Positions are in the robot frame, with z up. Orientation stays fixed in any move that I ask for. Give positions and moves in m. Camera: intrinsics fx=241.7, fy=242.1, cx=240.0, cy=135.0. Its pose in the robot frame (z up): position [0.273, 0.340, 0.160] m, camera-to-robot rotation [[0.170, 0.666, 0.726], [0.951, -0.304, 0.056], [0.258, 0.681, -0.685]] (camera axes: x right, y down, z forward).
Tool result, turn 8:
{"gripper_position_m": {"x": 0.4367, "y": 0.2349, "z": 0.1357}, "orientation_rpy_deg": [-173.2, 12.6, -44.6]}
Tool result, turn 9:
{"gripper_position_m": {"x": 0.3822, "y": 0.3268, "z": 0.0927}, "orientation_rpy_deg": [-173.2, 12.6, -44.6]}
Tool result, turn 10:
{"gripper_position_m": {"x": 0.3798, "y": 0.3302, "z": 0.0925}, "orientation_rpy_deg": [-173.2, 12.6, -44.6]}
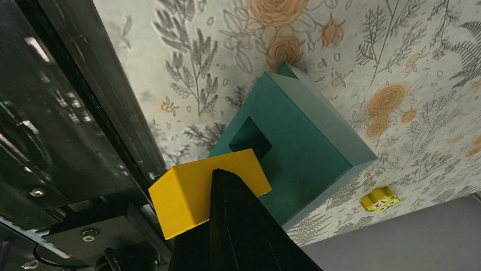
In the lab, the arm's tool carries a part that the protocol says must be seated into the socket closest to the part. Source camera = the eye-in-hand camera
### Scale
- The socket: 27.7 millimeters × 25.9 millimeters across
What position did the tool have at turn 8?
{"x": 0.4367, "y": 0.2349, "z": 0.1357}
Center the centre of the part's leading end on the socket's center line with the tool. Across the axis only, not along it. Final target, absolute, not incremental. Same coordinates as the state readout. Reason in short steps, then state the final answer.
Now at {"x": 0.3798, "y": 0.3302, "z": 0.0925}
Move by {"x": -0.0080, "y": -0.0012, "z": -0.0176}
x: 0.3798 - 0.0080 = 0.3718
y: 0.3302 - 0.0012 = 0.3290
z: 0.0925 - 0.0176 = 0.0749
So: {"x": 0.3718, "y": 0.3290, "z": 0.0749}
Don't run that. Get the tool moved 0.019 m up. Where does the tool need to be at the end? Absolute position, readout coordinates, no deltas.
{"x": 0.3798, "y": 0.3302, "z": 0.1115}
